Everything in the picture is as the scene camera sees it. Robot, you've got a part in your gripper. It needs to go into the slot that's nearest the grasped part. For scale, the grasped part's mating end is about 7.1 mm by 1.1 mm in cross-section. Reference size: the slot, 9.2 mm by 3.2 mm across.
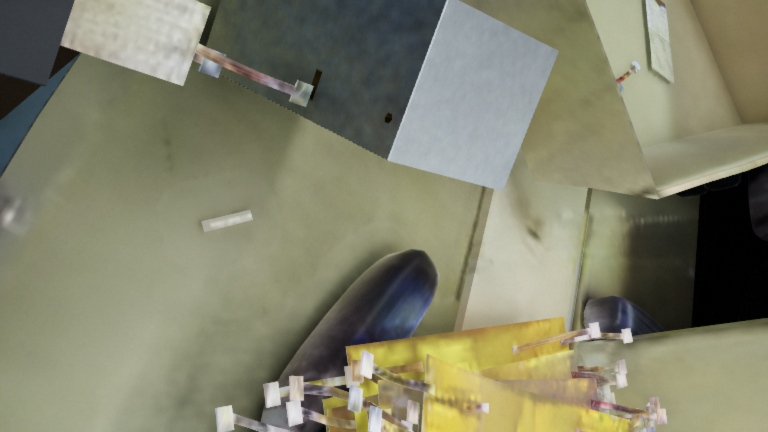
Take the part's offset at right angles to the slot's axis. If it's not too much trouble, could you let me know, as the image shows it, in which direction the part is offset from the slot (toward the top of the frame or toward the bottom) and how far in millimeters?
Toward the bottom of the frame, 3.9 mm
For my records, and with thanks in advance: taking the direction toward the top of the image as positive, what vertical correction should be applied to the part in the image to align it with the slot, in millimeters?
+3.9 mm
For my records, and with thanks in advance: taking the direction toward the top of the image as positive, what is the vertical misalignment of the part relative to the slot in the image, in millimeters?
-3.9 mm
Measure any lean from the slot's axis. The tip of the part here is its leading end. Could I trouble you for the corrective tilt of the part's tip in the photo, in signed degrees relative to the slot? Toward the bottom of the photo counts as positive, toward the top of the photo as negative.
-3°
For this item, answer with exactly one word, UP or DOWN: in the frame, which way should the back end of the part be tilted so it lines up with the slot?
DOWN
